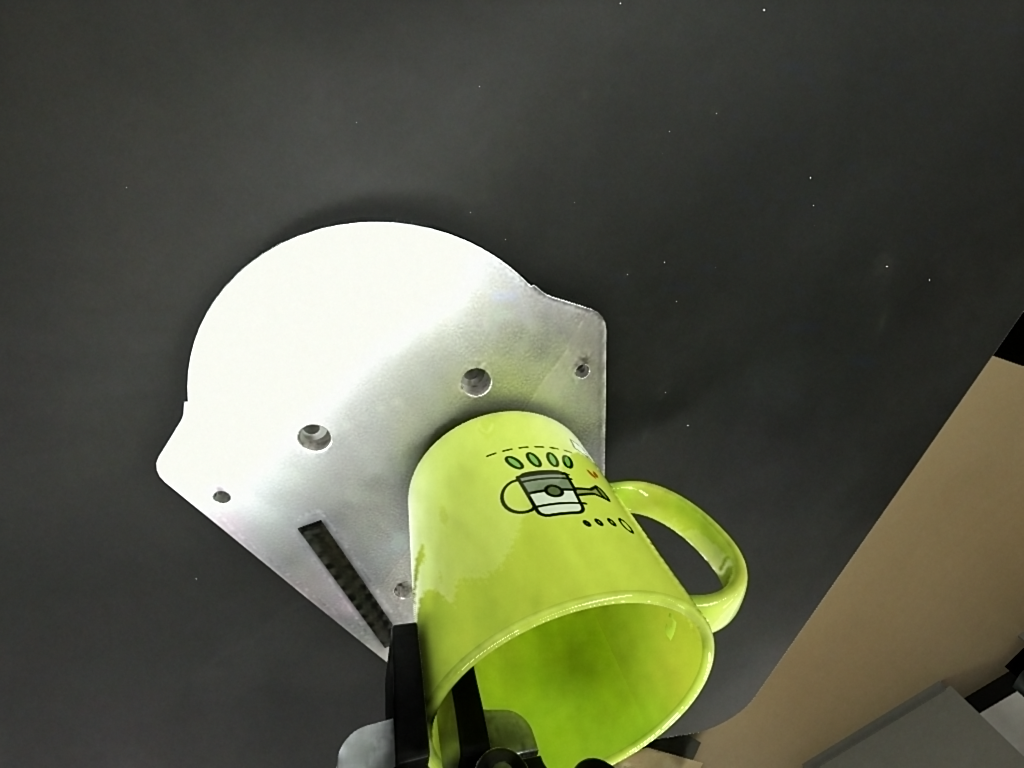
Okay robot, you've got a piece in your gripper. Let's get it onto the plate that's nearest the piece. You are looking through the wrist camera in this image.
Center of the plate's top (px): (449, 522)
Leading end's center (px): (501, 488)
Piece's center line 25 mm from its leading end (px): (514, 526)
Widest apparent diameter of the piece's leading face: 180 px
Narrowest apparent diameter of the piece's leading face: 138 px
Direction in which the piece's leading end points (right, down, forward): [-0.24, -0.43, 0.87]
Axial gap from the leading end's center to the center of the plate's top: 5.8 mm
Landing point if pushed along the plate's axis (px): (498, 480)
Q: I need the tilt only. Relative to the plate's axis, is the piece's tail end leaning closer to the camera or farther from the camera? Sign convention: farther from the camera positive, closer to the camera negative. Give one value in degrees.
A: -1
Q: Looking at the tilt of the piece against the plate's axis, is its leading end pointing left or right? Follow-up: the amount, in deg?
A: 1° left
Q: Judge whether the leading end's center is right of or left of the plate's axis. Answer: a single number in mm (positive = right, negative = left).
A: 27.0
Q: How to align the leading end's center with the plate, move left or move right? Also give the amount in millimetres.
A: 27.0 mm left
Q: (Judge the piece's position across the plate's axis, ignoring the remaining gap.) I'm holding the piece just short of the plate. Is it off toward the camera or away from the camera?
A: It's off toward the camera.
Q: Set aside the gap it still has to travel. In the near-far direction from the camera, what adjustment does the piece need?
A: Move it farther from the camera.
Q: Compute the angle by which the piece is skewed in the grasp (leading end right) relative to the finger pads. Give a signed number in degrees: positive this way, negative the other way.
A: -1
